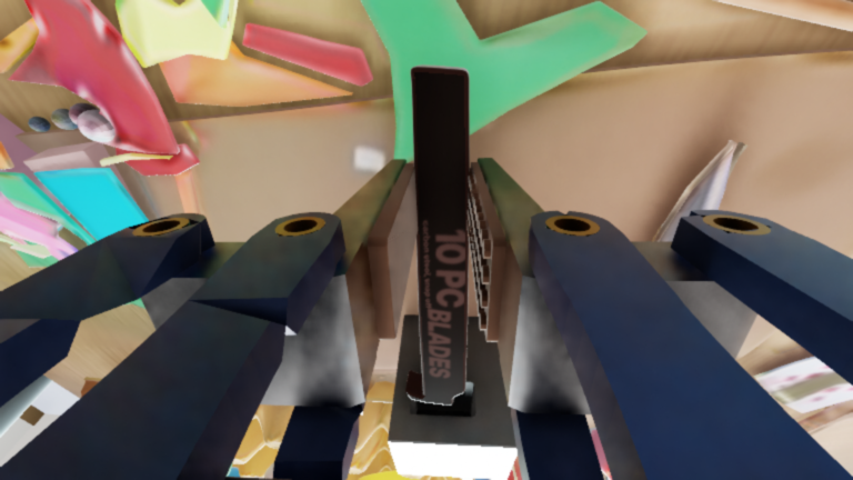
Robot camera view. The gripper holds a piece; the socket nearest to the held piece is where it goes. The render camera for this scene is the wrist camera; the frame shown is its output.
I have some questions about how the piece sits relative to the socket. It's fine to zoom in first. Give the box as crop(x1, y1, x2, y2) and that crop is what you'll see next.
crop(280, 130, 570, 420)
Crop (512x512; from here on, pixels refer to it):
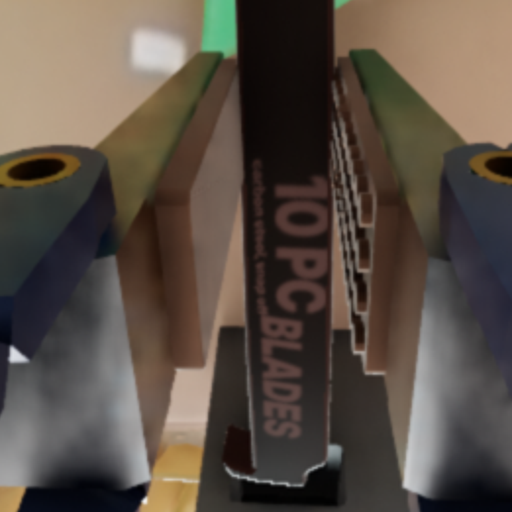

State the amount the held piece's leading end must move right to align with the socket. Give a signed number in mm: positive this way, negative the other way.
2.8

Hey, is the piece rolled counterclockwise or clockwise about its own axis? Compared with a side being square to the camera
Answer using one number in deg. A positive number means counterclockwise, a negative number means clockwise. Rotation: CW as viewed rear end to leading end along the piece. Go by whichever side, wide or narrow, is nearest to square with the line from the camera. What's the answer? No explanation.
-5

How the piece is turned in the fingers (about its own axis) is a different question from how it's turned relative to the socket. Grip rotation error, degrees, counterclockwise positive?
-3°

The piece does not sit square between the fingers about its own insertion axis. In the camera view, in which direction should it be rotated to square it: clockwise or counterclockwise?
Counterclockwise

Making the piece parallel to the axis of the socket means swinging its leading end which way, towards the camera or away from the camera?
away

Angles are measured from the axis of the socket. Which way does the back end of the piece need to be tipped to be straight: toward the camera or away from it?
The back end needs to be tipped toward the camera.

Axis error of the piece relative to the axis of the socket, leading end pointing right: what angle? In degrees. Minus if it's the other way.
-1

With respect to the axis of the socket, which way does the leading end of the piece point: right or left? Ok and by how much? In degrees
1° left
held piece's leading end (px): (276, 465)
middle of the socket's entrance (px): (288, 472)
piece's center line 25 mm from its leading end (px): (275, 397)
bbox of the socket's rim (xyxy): [228, 441, 346, 507]
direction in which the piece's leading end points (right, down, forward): [0.03, 0.87, 0.50]
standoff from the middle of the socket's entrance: 3.9 mm
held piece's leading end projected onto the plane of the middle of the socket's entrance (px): (277, 472)
